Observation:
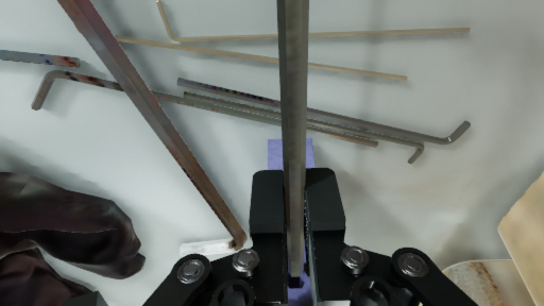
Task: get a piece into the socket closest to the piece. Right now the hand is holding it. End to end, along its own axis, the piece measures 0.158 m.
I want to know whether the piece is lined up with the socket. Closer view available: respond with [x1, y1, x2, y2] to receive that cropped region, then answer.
[250, 196, 360, 306]
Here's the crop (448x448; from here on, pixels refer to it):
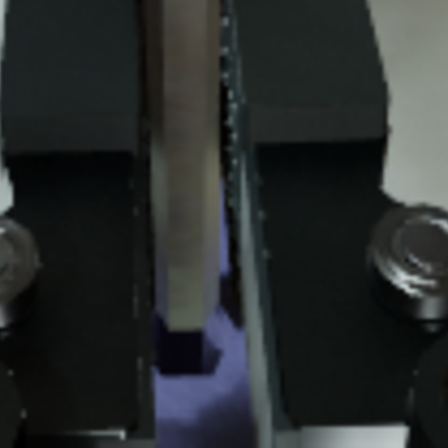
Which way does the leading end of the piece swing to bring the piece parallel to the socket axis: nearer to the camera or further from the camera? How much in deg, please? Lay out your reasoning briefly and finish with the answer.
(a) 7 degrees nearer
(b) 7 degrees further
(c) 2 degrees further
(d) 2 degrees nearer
Leading end at (185, 305)
30 mm back along its center line: (182, 50)
If it were straight, that would be at (194, 95)
The difference has a component of 46.0 px further from the camera
At about 13.56 px/mm, that's 46.0 / 13.56 = 3.4 mm
Its back end leans asin(3.4 / 30) = 7° that way, so its leading end points nearer to the camera
Final answer: b
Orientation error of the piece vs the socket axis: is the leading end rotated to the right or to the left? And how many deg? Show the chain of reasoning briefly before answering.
Leading end at (185, 305)
30 mm back along its center line: (182, 50)
If it were straight, that would be at (194, 95)
The difference has a component of 14.6 px to the left
At about 16.05 px/mm, that's 14.6 / 16.05 = 0.9 mm
Its back end leans asin(0.9 / 30) = 2° that way, so its leading end points to the right
Final answer: right, 2 degrees
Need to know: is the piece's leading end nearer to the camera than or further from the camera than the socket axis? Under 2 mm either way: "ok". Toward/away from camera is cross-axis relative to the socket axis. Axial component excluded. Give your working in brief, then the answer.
Leading end at (185, 305), socket at (184, 329)
Gap along the axis ≈ 4.3 mm
Pushed straight in, it lands at (184, 329)
Its miss has a component of 0.6 px further from the camera
Scale that way ≈ 12.23 px/mm
Offset = 0.6 / 12.23 = 0.0 mm
Final answer: ok
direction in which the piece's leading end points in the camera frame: [0.05, 0.77, 0.63]
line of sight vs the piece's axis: 31 degrees
